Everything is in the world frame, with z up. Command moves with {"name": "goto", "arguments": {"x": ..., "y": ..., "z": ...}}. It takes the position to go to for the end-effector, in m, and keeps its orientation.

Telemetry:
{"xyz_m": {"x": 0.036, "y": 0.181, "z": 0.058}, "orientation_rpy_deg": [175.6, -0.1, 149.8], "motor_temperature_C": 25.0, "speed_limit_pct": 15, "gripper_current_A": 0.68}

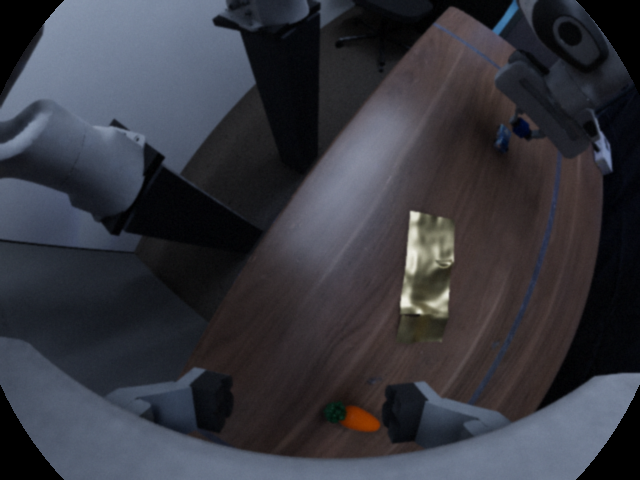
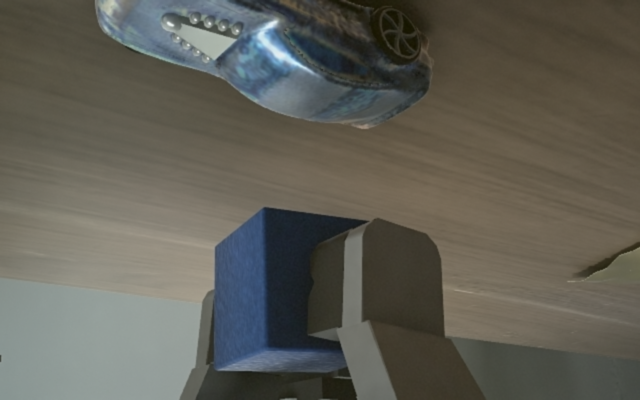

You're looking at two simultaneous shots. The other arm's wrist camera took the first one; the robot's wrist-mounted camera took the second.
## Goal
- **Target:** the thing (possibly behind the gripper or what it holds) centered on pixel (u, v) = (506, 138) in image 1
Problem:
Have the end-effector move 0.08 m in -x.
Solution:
{"name": "goto", "arguments": {"x": -0.044, "y": 0.181, "z": 0.058}}
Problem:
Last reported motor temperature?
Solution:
25.0 C
